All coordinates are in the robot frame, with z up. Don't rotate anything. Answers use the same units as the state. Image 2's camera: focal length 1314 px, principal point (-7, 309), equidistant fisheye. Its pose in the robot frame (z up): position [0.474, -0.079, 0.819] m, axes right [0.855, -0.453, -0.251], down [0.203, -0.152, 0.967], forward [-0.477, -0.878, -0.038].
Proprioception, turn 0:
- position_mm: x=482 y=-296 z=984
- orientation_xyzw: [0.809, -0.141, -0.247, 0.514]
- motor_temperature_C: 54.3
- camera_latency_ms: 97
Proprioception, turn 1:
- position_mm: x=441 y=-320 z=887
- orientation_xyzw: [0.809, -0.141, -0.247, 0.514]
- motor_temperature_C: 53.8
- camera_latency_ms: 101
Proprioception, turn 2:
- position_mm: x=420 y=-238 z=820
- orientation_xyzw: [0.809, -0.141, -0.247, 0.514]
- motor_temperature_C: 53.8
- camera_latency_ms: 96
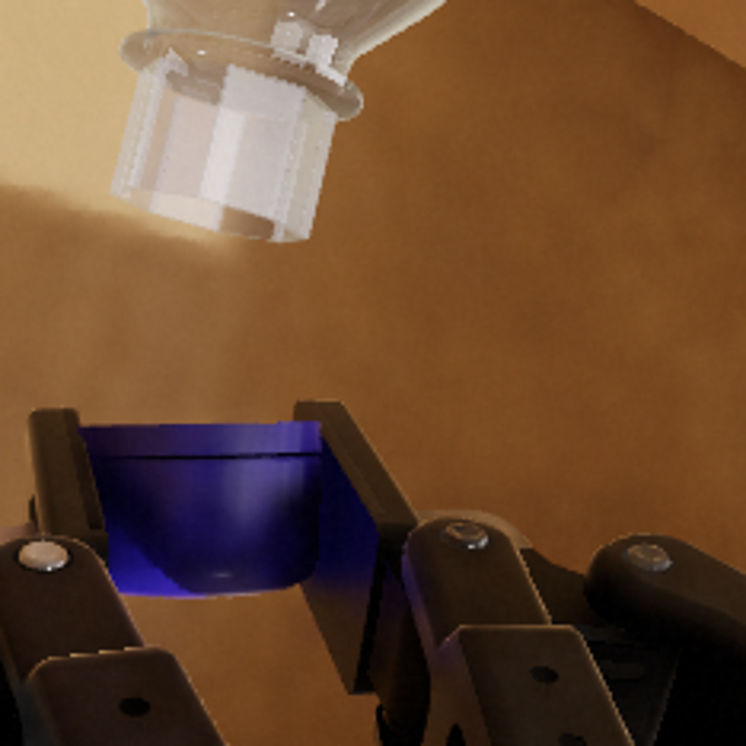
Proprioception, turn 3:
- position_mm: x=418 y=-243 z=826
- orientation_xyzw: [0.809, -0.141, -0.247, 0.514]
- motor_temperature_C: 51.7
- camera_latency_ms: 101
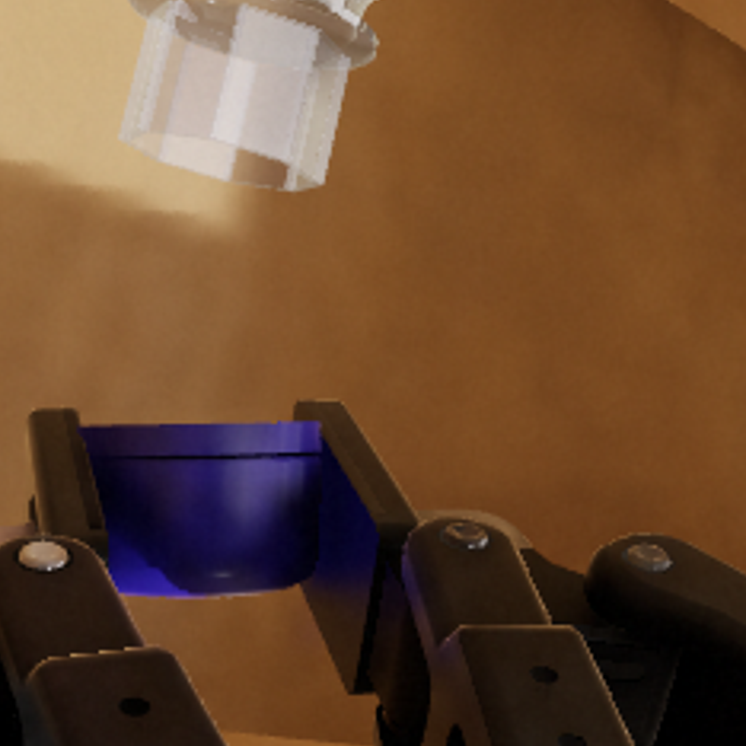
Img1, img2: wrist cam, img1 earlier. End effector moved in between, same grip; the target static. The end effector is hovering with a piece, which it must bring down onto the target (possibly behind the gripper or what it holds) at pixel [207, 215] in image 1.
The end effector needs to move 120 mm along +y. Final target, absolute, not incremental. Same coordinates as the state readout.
x=418 y=-123 z=826

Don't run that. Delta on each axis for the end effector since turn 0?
x=-64 y=53 z=-158
